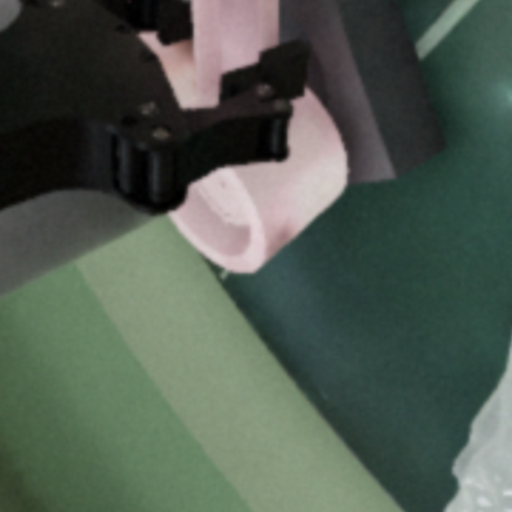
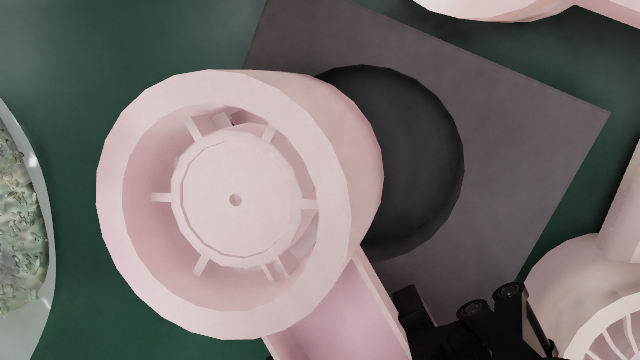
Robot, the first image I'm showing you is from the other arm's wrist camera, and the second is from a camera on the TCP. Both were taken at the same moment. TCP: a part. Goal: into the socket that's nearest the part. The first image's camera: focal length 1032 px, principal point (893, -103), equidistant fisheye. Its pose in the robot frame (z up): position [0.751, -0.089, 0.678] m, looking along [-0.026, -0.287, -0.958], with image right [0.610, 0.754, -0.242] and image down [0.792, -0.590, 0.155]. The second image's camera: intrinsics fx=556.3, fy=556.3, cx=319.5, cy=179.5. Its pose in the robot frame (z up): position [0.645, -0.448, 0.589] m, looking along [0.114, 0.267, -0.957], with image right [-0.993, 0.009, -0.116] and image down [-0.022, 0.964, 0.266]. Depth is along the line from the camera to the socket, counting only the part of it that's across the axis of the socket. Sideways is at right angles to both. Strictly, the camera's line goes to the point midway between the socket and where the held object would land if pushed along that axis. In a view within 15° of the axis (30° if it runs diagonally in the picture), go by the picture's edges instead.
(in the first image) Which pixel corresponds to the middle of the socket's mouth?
(271, 78)
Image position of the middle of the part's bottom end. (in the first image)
(287, 134)
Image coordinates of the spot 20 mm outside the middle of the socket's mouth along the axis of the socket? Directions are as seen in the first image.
(234, 93)
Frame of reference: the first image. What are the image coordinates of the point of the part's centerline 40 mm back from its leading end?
(217, 188)
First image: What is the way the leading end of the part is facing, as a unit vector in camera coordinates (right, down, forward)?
[0.21, -0.31, 0.93]
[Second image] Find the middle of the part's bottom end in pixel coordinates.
(284, 173)
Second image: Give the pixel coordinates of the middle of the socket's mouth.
(360, 168)
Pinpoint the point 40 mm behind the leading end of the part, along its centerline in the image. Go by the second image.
(230, 202)
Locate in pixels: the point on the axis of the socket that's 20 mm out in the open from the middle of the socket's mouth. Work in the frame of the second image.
(356, 186)
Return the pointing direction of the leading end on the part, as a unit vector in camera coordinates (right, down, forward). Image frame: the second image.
[0.26, -0.18, 0.95]
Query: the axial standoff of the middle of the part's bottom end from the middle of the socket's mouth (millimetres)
8.3 mm
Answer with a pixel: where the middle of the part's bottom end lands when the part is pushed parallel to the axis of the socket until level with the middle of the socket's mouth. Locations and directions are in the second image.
(289, 166)
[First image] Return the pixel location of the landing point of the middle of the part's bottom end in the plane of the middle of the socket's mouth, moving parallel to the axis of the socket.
(301, 127)
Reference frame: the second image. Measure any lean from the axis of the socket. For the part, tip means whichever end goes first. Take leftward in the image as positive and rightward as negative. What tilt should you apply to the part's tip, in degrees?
9°
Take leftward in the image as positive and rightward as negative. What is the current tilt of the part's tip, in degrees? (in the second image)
-9°
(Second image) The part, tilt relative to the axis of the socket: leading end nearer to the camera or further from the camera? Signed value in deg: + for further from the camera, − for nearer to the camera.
1
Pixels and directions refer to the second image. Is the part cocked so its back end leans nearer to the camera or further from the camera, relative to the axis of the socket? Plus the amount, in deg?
nearer, 1 deg
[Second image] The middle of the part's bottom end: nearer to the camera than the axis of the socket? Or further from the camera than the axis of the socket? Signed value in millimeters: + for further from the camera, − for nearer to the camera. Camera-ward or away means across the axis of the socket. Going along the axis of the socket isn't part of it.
8.7
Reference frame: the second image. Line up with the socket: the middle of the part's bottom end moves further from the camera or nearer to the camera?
nearer
